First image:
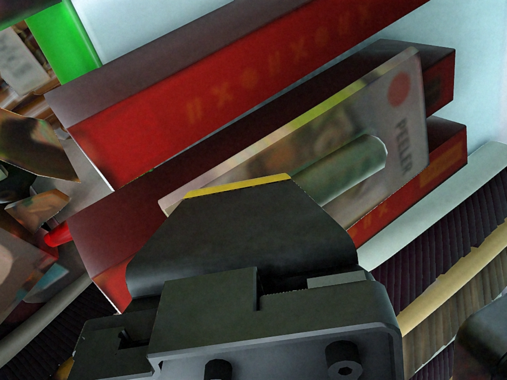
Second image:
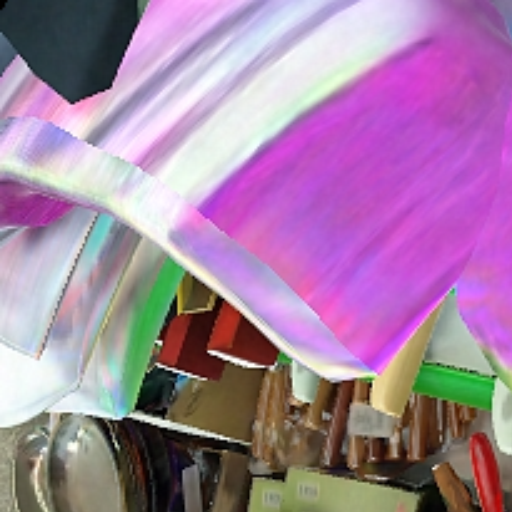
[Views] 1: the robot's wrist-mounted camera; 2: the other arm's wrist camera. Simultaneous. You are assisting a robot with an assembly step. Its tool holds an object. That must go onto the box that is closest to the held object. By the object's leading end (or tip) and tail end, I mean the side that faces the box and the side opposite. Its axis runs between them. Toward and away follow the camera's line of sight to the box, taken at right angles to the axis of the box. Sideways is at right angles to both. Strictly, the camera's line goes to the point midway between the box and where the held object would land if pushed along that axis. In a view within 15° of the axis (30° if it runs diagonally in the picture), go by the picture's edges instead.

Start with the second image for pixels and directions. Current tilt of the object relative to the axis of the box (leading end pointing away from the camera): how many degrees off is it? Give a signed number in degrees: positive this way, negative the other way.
0
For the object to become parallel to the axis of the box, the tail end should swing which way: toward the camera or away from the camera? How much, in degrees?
0°
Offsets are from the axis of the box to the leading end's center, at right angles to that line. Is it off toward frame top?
Yes
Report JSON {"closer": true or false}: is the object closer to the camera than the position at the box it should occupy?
{"closer": true}
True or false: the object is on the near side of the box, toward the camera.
True
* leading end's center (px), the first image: (317, 175)
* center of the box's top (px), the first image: (309, 171)
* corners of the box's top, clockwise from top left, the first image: (91, 279), (455, 47), (455, 98), (127, 325)
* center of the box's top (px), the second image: (213, 237)
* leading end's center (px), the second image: (212, 233)
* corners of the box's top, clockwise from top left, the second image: (259, 123), (282, 120), (175, 367), (155, 364)
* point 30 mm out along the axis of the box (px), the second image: (188, 222)
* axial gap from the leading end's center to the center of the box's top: 3.1 mm
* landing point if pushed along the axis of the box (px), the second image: (215, 235)
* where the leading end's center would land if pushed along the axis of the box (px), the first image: (312, 172)
